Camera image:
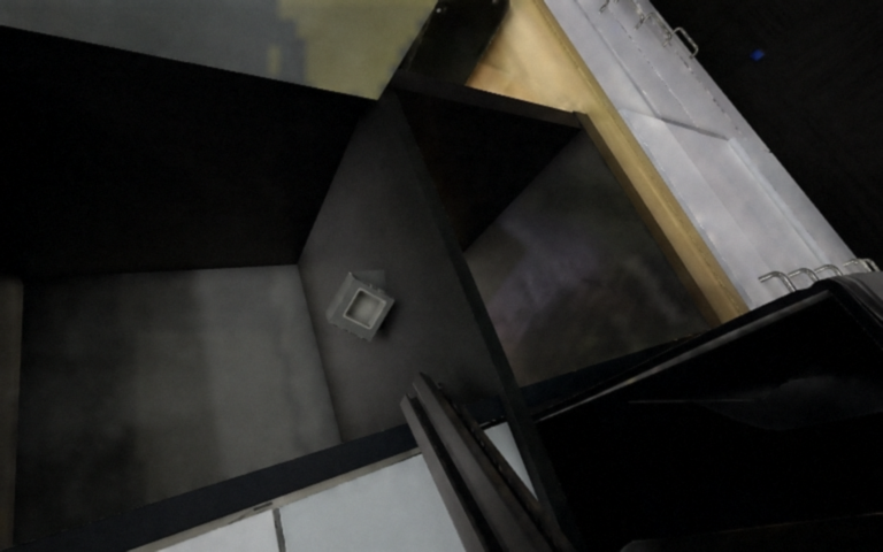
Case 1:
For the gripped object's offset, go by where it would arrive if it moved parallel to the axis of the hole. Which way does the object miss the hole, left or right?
right

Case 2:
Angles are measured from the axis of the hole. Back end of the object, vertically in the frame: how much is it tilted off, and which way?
4°, up

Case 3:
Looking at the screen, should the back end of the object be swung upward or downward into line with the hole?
downward

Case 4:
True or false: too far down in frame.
True

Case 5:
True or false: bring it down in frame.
False

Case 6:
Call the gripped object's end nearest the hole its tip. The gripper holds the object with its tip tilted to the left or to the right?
The tip is tilted to the right.

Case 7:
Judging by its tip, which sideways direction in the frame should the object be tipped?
Left
